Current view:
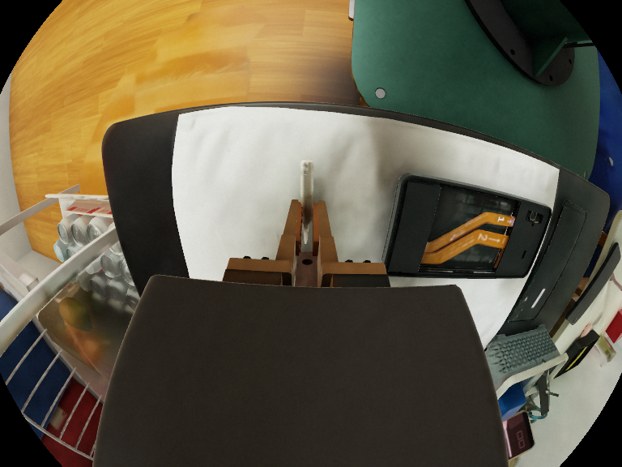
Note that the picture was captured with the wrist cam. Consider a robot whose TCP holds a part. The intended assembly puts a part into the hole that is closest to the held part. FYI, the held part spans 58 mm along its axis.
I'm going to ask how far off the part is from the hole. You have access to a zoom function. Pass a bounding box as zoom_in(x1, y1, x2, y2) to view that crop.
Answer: zoom_in(270, 200, 370, 300)
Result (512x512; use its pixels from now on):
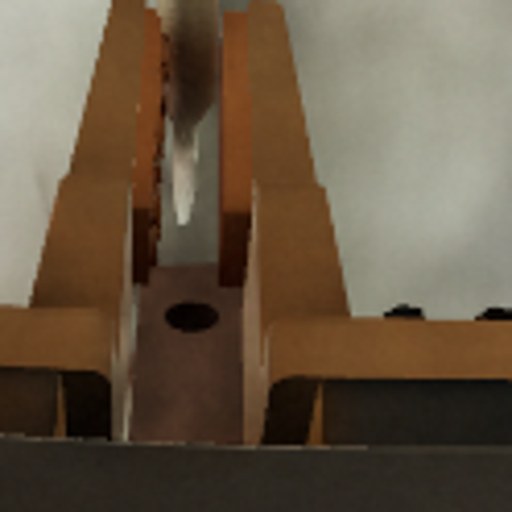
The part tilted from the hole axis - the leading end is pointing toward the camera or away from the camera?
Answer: toward
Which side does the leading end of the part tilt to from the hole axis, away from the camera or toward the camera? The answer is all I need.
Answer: toward
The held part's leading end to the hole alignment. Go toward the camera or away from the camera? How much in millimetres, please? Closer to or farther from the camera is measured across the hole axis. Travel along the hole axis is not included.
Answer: toward, 9.0 mm
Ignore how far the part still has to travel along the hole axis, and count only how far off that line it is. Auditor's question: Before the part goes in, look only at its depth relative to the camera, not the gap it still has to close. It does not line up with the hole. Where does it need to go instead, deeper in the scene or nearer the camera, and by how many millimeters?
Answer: Nearer the camera, 9.0 mm
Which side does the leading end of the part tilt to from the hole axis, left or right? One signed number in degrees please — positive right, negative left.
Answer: -10
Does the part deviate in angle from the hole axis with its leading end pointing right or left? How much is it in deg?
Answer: left, 10°
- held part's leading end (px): (183, 222)
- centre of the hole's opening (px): (191, 316)
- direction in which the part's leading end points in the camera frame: [-0.03, 0.84, 0.54]
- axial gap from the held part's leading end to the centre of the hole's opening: 9.1 mm
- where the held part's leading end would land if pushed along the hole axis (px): (190, 262)
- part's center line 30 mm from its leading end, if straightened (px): (152, 64)
